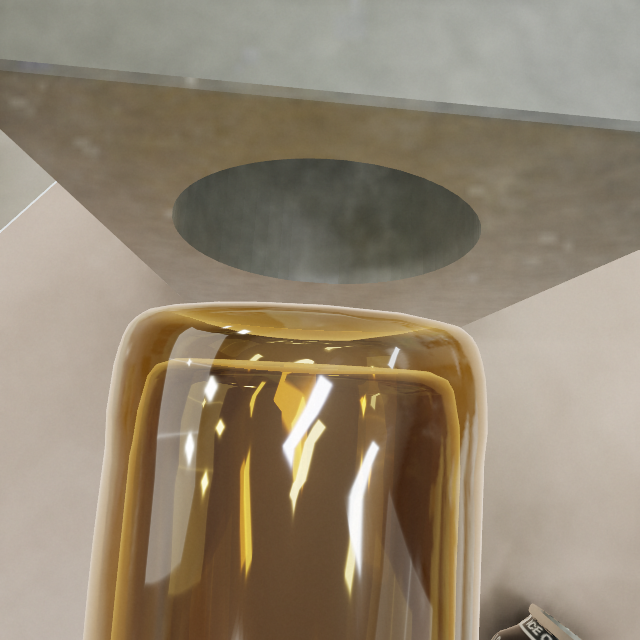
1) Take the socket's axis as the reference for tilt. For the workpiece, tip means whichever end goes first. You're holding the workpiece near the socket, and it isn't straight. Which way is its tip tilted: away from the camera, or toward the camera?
toward
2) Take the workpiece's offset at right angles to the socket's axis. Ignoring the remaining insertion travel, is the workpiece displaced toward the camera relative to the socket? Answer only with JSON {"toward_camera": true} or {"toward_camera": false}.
{"toward_camera": true}
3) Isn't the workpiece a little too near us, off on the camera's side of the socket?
Yes
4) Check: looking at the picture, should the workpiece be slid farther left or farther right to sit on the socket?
Farther right
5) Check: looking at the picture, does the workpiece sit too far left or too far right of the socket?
Too far left
